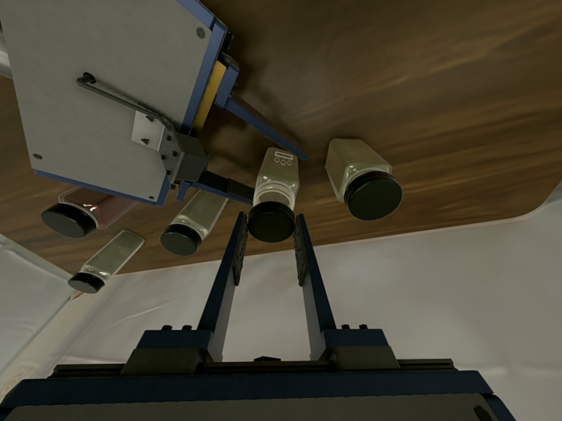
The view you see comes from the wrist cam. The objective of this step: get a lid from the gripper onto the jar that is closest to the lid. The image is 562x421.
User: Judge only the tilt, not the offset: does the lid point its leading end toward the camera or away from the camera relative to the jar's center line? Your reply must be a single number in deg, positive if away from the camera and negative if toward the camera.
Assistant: -4.7
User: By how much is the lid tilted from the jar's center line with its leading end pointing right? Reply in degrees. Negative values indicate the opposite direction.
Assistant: -4.2
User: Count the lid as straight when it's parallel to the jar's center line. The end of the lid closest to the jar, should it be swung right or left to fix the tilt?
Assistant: It should be swung right.
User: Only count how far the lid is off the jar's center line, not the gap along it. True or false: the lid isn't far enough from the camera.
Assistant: False
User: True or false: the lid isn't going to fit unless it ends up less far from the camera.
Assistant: True
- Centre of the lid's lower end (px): x=271, y=218
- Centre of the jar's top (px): x=273, y=207
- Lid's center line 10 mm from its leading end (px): x=271, y=226
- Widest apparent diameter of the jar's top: 40 px
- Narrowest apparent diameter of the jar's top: 32 px
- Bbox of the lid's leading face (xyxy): [248, 200, 294, 233]
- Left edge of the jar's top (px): x=253, y=203
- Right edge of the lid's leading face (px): x=294, y=220
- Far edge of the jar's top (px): x=270, y=222
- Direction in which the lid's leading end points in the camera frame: [0.00, -0.67, 0.74]
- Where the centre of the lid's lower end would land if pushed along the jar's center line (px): x=272, y=214
